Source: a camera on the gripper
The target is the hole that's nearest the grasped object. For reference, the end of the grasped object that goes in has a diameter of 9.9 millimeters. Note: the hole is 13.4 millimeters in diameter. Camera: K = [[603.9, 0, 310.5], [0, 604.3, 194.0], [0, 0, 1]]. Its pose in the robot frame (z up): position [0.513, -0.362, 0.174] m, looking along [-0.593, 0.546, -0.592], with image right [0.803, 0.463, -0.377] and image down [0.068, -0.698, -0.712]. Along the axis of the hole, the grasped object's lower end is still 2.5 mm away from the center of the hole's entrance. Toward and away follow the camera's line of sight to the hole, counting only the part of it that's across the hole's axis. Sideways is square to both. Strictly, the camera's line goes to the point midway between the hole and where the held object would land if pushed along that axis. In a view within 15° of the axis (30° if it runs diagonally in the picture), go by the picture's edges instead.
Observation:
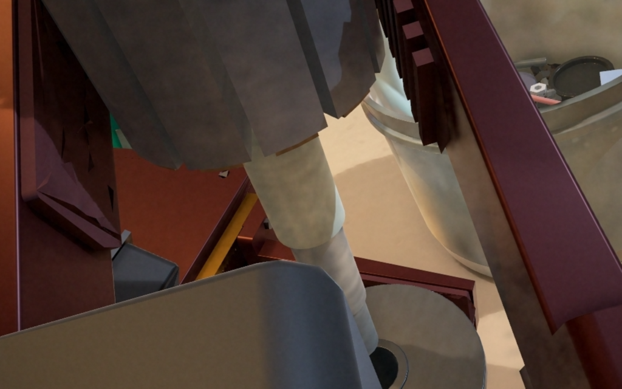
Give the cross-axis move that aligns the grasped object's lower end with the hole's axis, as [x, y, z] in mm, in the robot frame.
[4.7, -5.1, 0.0]
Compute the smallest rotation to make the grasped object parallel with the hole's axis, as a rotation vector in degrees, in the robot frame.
[1, -6, 0]
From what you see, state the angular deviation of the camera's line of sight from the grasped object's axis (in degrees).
36 degrees
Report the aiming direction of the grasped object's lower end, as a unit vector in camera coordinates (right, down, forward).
[0.28, 0.72, 0.64]
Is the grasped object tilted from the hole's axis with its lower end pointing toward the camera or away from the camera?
Away
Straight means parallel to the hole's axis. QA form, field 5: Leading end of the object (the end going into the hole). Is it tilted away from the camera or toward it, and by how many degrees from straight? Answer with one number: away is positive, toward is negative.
4°
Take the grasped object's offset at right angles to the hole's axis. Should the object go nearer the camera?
Yes
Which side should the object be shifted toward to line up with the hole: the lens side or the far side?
the lens side
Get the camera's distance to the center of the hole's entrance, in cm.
15.6 cm
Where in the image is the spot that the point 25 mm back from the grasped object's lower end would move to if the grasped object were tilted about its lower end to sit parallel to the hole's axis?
(324, 282)
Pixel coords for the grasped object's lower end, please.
(359, 343)
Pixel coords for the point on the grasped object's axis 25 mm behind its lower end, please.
(334, 282)
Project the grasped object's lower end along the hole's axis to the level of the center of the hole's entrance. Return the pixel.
(363, 349)
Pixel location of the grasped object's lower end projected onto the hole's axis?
(367, 365)
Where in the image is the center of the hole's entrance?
(370, 371)
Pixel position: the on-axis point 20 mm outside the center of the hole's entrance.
(342, 323)
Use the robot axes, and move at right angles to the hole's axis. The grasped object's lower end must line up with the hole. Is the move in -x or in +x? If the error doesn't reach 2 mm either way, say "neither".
+x
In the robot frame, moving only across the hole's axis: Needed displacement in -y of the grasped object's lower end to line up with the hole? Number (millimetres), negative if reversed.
+5.1
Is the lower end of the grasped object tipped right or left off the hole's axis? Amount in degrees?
Left, 5 degrees
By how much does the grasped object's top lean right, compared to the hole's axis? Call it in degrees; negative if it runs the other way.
+5
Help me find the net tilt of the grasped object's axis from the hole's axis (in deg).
6 degrees
